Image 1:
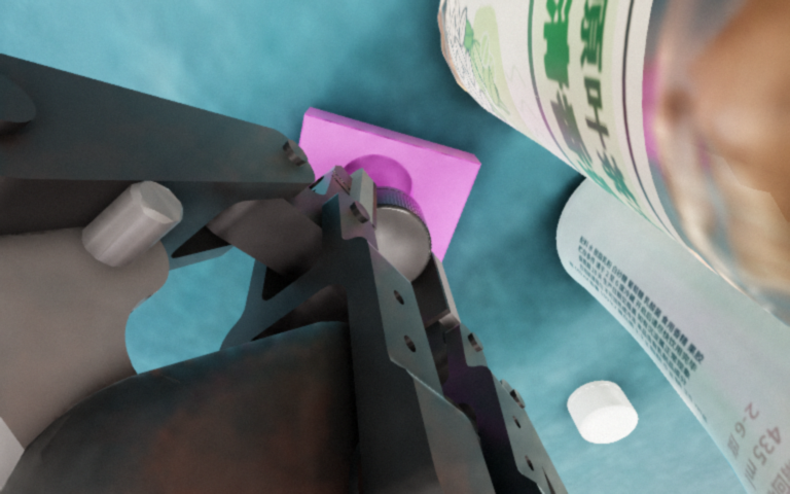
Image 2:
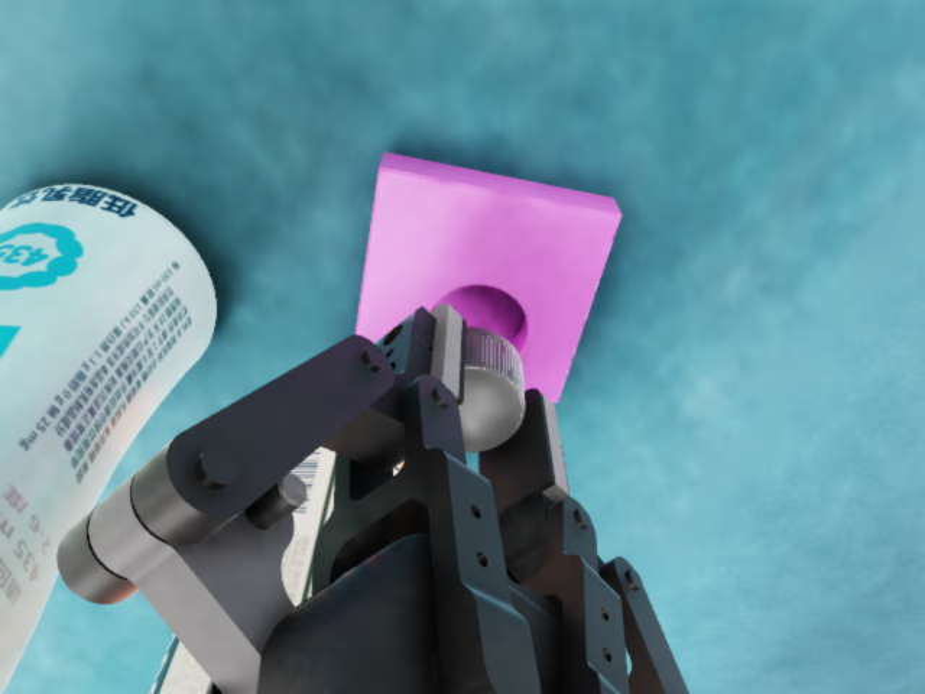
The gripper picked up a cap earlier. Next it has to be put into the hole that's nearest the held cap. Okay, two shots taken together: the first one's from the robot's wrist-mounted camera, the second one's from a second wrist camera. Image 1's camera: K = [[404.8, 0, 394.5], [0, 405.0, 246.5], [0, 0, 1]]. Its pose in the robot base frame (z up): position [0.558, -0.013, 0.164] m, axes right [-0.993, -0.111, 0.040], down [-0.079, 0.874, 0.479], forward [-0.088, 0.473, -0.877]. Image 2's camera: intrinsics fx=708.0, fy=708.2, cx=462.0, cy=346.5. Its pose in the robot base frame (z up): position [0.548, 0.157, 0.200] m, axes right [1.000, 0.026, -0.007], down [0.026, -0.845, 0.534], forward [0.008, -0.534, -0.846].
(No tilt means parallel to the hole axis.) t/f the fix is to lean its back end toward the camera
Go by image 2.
true

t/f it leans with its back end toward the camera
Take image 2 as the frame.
false

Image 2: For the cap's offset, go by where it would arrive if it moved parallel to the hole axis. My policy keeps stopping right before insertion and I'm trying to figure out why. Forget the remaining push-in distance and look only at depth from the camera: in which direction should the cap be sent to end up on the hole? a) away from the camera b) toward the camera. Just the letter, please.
a

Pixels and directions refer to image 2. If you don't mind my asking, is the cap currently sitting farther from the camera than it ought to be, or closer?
closer

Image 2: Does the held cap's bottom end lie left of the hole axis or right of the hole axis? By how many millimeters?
Left, 2.7 mm

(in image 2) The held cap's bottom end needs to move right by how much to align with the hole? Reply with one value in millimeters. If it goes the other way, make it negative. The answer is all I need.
2.7
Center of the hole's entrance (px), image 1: (374, 193)
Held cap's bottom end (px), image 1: (381, 227)
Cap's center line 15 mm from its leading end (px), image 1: (383, 247)
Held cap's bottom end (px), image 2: (468, 371)
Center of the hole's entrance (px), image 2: (477, 330)
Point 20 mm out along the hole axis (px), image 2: (477, 366)
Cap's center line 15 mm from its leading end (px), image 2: (466, 406)
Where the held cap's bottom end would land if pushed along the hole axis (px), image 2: (468, 323)
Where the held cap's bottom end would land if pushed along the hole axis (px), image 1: (381, 199)

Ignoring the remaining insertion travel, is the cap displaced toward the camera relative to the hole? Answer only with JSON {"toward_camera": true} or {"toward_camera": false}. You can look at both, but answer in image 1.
{"toward_camera": false}

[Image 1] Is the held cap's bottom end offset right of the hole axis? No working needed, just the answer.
Yes

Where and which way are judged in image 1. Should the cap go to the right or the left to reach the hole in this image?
The left
